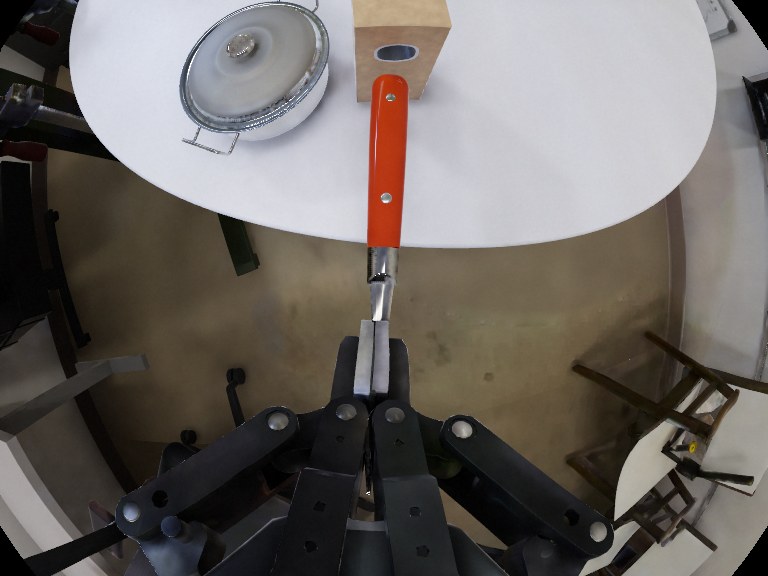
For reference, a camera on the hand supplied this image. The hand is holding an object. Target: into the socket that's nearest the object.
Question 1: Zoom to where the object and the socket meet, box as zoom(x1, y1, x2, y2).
zoom(290, 0, 470, 180)
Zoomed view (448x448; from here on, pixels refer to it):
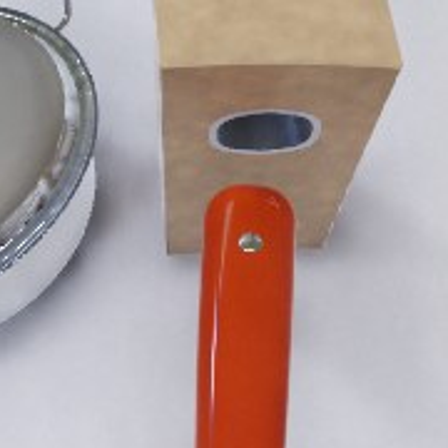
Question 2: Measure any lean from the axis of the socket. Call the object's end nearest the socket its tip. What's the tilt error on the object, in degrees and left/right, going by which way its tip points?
7° right
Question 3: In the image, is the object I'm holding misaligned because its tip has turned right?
Yes
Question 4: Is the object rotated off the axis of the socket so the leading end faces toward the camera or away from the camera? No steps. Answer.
Away
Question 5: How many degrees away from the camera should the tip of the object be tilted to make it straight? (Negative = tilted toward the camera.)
-11°
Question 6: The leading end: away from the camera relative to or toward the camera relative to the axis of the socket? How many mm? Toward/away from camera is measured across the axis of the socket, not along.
Away, 4 mm
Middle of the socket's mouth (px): [265, 132]
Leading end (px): [251, 190]
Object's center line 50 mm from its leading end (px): [241, 408]
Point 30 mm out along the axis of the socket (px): [281, 259]
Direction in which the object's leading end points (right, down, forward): [0.04, -1.00, 0.01]
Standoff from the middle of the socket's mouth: 12 mm
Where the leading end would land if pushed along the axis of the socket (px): [245, 144]
